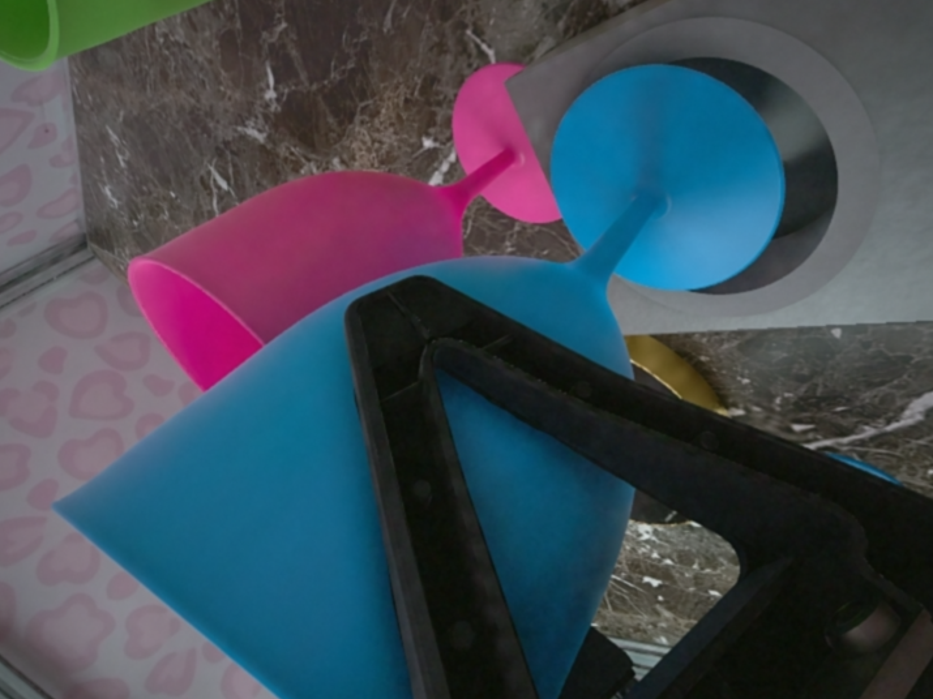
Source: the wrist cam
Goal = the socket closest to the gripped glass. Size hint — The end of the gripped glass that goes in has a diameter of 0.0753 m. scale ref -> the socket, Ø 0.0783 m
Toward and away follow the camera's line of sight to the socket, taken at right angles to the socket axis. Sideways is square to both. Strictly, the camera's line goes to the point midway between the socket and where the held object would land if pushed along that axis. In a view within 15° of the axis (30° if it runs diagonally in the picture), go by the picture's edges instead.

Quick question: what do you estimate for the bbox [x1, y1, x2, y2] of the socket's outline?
[585, 58, 837, 293]

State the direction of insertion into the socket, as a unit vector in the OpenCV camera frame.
[0.55, -0.62, 0.56]

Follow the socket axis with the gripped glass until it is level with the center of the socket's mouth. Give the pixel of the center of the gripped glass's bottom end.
(663, 182)

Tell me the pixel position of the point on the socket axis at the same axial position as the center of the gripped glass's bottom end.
(691, 198)

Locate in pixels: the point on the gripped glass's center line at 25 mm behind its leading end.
(625, 228)

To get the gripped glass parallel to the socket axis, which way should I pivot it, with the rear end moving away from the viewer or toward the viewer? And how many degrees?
away, 1°

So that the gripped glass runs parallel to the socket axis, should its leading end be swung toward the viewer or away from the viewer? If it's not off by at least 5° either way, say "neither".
neither

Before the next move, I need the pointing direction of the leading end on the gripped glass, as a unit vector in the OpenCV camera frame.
[0.53, -0.63, 0.57]

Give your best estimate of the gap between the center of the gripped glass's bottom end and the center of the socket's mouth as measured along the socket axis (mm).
5 mm

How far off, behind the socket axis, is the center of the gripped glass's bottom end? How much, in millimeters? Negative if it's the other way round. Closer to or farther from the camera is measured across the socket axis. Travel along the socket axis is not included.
+5

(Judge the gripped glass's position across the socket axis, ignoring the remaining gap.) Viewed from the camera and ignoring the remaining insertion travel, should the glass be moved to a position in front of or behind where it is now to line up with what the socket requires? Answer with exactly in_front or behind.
in_front

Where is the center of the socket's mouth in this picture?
(697, 190)

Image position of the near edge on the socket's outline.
(788, 86)

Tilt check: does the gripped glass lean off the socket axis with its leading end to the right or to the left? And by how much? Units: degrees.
left, 1°
